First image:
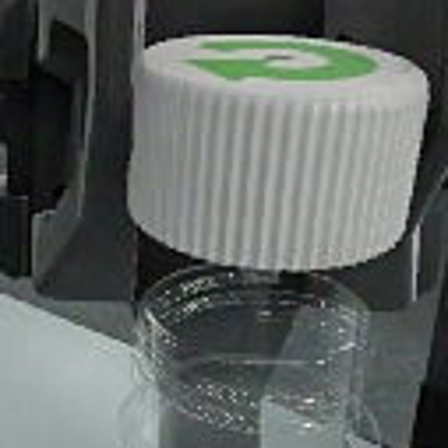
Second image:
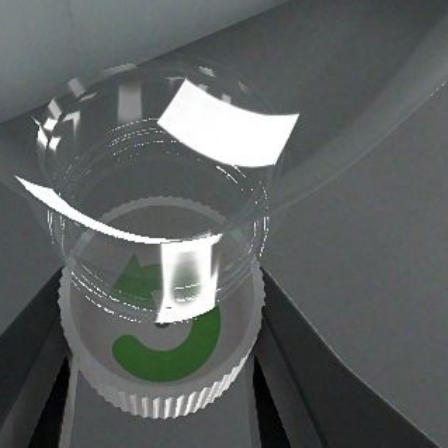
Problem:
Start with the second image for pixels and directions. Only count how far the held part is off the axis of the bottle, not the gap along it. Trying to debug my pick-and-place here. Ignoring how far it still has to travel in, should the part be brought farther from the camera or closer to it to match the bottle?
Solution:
Farther

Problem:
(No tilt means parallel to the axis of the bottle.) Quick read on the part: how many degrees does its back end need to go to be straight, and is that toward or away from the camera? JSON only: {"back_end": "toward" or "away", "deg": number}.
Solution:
{"back_end": "toward", "deg": 6}

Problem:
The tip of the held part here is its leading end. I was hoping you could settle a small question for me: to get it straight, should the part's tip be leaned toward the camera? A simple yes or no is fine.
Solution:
No

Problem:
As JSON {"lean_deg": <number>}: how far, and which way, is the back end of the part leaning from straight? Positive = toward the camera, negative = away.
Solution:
{"lean_deg": -6}

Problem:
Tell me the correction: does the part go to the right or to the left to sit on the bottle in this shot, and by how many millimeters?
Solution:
To the left, 1 millimeter

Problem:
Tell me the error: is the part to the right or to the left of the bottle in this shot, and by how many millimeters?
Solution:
To the right, 1 millimeter

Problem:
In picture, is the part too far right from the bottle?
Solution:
Yes
